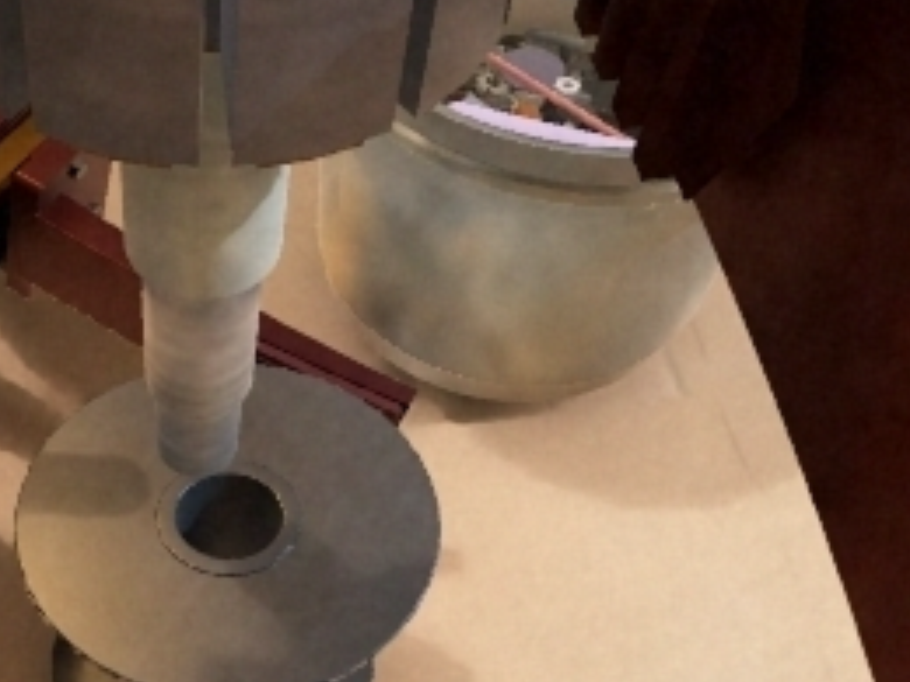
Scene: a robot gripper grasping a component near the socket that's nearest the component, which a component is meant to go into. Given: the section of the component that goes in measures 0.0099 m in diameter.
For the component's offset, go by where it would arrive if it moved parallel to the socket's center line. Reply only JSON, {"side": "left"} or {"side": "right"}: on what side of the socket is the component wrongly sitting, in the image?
{"side": "left"}
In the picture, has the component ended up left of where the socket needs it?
Yes
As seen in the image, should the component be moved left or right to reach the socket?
Right
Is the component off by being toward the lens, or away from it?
Away from the lens, 4.7 mm.
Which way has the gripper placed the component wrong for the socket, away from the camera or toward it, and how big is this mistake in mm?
Away from the camera, 4.7 mm.
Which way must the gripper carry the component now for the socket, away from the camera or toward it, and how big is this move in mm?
Toward the camera, 4.7 mm.
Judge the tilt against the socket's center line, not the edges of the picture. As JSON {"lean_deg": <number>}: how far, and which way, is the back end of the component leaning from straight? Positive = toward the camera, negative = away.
{"lean_deg": 3.8}
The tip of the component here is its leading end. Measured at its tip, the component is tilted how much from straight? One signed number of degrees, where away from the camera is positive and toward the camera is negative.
+3.8°
